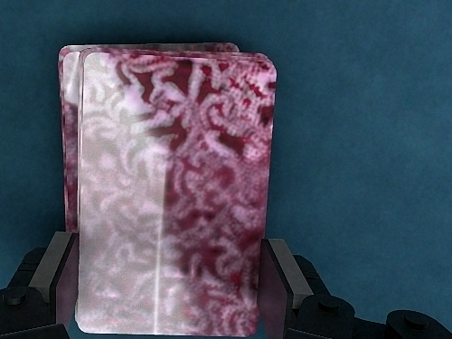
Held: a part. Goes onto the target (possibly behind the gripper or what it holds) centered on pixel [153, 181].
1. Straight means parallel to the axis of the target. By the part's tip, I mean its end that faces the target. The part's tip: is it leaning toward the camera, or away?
away

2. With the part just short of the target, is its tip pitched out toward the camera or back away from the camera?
Back away from the camera

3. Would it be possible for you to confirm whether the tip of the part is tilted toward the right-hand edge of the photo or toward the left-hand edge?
It is tilted toward the right-hand edge.

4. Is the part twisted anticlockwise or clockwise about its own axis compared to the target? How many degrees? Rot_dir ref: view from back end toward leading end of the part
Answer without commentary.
Clockwise, 1°

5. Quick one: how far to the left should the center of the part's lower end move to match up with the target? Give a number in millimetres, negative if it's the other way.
+4

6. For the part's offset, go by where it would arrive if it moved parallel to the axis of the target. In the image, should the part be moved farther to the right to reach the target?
No
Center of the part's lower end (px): (171, 192)
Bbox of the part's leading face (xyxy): [77, 47, 269, 324]
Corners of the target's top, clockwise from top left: (57, 44), (245, 47), (232, 295), (67, 307)
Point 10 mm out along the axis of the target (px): (156, 191)

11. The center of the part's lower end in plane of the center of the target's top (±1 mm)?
No
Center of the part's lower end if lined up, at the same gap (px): (157, 194)
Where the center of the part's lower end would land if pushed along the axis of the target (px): (165, 179)
